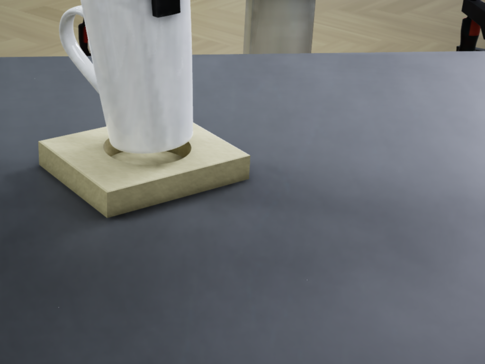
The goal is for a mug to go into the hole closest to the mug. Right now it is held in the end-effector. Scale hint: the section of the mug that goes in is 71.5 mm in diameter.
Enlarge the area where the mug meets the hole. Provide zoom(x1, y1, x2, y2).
zoom(0, 0, 280, 280)
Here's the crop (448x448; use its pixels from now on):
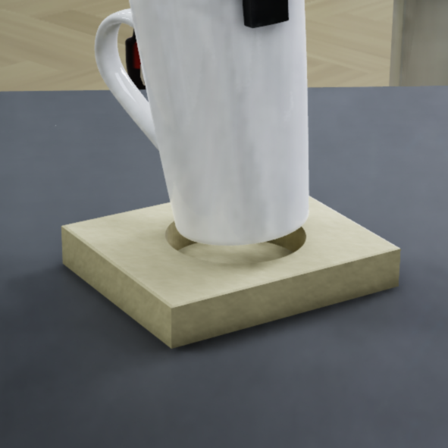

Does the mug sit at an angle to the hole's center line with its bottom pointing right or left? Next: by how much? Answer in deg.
Right, 7°

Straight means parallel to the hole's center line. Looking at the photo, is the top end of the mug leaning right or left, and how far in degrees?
Left, 7°

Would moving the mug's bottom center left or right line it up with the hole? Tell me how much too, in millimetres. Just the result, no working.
Left, 3.4 mm

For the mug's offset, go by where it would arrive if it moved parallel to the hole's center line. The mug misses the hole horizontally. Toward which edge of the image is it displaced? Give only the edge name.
right

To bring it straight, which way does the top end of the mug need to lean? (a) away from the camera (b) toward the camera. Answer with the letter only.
b

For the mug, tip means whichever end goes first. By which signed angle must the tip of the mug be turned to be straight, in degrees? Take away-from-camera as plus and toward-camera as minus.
+2°

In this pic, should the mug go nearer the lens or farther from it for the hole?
Farther

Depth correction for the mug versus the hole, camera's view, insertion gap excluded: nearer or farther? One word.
farther
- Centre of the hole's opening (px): (236, 234)
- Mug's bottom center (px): (243, 221)
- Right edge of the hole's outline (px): (306, 235)
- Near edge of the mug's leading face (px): (242, 246)
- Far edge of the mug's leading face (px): (243, 198)
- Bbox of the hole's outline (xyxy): [165, 207, 305, 263]
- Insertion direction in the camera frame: [-0.05, 0.90, 0.43]
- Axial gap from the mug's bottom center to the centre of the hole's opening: 9.6 mm
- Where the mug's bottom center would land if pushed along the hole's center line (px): (242, 238)
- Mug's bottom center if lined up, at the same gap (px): (236, 217)
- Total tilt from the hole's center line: 7°
